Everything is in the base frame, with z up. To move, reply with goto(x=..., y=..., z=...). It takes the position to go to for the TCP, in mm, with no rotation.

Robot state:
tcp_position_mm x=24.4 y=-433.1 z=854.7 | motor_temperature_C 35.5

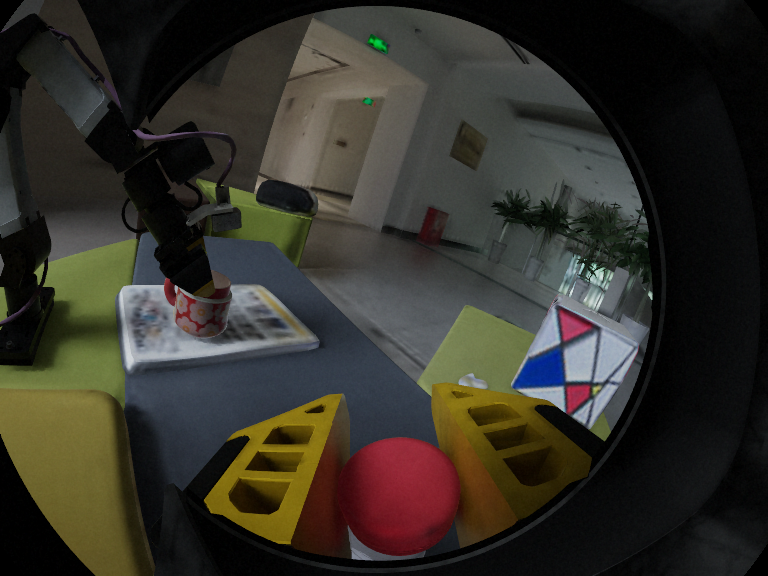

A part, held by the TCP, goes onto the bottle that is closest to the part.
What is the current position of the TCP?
x=24.4 y=-433.1 z=854.7

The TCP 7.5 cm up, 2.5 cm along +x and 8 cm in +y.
goto(x=49.4, y=-353.1, z=929.7)

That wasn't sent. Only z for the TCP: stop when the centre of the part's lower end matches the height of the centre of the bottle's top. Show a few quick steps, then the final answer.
Now at x=24.4 y=-433.1 z=854.7
Move by x=0.0 y=0.0 z=-7.1
x: 24.4 + 0.0 = 24.4
y: -433.1 + 0.0 = -433.1
z: 854.7 - 7.1 = 847.6
Answer: goto(x=24.4, y=-433.1, z=847.6)

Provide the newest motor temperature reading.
35.5 C
